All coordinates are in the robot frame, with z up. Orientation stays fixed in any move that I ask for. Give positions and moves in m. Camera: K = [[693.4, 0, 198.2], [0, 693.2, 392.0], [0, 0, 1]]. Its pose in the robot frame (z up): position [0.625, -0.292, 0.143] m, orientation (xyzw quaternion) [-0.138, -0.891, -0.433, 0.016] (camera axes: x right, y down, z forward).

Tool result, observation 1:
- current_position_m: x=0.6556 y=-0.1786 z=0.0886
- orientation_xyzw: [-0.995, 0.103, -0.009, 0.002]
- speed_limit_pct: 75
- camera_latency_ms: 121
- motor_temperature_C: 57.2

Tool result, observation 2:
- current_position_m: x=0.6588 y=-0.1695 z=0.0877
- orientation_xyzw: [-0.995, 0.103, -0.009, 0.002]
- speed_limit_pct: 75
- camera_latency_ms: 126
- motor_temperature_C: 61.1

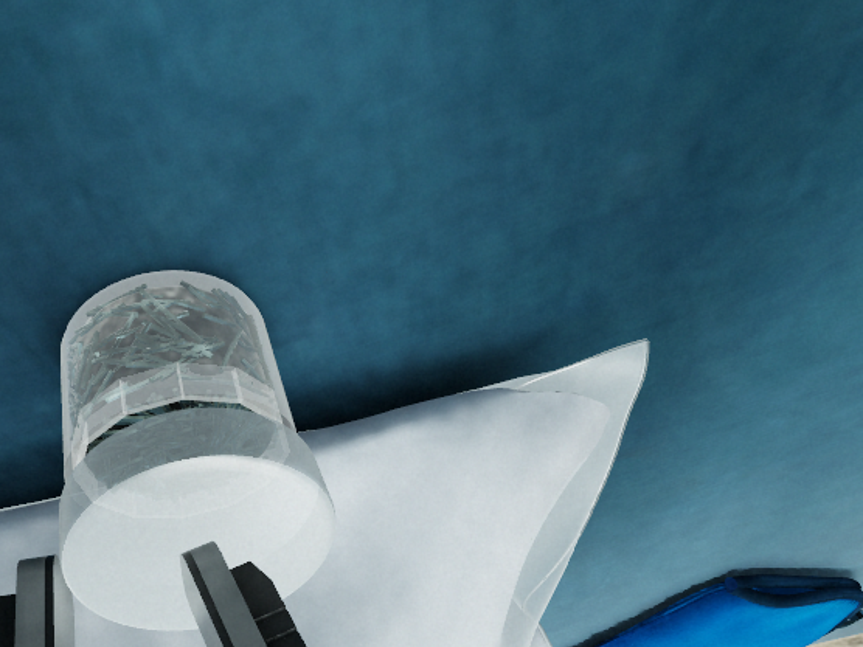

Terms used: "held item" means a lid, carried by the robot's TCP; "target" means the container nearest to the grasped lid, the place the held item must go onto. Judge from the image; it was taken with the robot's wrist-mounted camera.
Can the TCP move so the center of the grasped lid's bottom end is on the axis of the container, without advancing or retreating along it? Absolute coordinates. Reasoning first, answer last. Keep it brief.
Now at x=0.6588 y=-0.1695 z=0.0877
Move by x=0.0008 y=0.0017 z=0.0000
x: 0.6588 + 0.0008 = 0.6596
y: -0.1695 + 0.0017 = -0.1678
z: 0.0877 + 0.0000 = 0.0877
Answer: x=0.6596 y=-0.1678 z=0.0877
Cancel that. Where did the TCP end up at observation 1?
x=0.6556 y=-0.1786 z=0.0886
